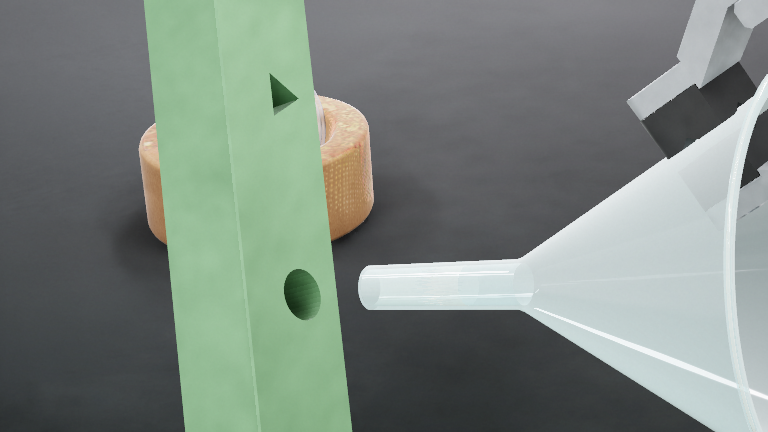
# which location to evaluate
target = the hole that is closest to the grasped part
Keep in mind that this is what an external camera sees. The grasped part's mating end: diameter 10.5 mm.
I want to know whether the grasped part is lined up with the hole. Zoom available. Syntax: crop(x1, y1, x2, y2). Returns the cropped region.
crop(190, 90, 520, 420)
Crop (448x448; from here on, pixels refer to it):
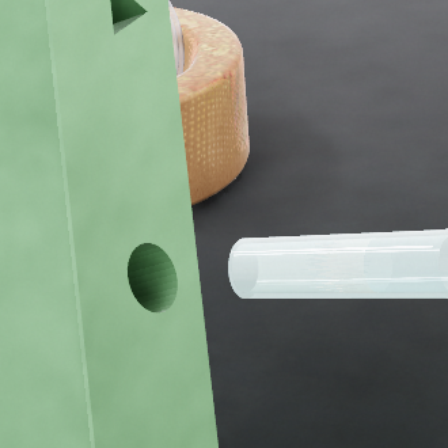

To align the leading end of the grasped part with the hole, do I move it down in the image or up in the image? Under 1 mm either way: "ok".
Up

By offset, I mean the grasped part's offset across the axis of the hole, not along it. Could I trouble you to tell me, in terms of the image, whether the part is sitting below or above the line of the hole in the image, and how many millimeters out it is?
Below, 3 mm

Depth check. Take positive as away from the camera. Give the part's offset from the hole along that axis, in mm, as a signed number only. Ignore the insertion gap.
-1

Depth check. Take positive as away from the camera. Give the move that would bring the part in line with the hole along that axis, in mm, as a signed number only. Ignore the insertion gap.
+1

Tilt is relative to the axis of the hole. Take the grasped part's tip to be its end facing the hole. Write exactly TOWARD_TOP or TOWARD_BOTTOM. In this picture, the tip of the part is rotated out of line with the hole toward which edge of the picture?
TOWARD_TOP

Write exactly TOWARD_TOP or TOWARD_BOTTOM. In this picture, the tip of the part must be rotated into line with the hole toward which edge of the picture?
TOWARD_BOTTOM

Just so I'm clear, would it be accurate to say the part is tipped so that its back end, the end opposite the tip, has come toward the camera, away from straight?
No
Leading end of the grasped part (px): (245, 268)
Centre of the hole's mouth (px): (152, 277)
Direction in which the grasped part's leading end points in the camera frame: [-0.84, 0.04, 0.55]
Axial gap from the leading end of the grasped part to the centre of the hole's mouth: 22 mm
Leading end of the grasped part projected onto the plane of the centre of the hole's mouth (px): (151, 293)
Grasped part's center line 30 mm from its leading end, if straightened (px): (381, 231)
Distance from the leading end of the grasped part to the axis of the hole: 3 mm
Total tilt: 13.1°
